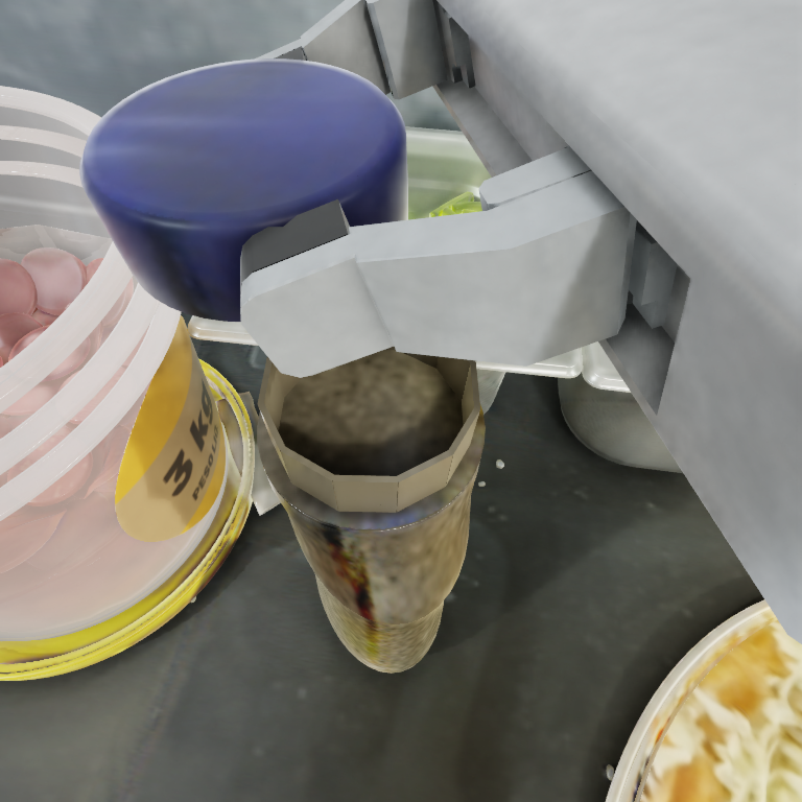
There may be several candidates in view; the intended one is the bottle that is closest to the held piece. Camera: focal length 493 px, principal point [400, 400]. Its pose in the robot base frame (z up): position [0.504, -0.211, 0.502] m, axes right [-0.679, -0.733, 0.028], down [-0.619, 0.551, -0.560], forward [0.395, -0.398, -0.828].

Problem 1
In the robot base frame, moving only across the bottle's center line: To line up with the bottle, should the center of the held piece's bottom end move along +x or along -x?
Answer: -x

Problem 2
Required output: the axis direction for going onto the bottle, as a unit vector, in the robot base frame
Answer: [0.00, 0.00, -1.00]
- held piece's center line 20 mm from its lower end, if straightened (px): [249, 125]
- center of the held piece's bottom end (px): [271, 223]
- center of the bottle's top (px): [370, 382]

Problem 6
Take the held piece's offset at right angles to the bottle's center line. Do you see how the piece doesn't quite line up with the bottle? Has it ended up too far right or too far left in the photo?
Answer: It's ended up too far left.
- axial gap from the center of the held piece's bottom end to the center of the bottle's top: 26.1 mm
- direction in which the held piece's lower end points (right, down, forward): [0.02, 0.56, 0.83]

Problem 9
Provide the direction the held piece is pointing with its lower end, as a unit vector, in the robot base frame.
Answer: [-0.03, -0.03, -1.00]

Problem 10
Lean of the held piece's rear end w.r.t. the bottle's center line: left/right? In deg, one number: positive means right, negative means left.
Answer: -3

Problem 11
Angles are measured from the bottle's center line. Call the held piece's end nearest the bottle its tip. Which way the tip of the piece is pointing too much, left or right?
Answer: It points too much to the right.
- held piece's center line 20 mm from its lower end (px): [244, 125]
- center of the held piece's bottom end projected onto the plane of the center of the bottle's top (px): [290, 312]

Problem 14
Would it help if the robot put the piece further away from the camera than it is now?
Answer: No
